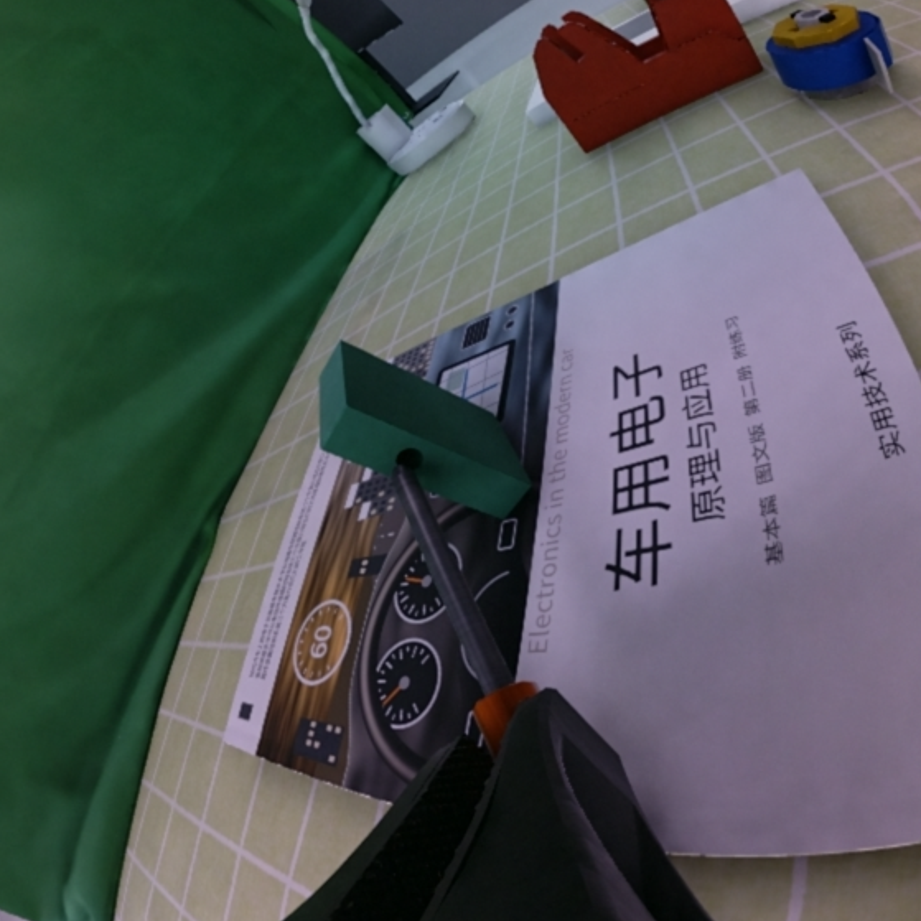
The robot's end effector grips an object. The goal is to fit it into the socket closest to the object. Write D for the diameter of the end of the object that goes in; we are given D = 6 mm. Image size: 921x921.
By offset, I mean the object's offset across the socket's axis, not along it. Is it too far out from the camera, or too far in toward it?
Too far out from the camera, 0.8 mm.
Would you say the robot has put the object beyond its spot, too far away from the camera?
Yes
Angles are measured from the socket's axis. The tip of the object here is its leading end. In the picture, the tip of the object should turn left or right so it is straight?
right
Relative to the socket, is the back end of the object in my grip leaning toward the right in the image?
Yes
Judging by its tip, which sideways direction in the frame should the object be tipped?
Right
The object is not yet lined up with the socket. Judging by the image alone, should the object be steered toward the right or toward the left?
Toward the right
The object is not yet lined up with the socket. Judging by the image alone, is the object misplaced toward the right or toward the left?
Toward the left
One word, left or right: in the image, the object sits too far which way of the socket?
left
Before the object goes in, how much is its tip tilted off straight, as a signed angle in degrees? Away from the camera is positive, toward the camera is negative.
-12°
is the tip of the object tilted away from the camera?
no
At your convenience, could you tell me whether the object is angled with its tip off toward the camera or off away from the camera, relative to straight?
Toward
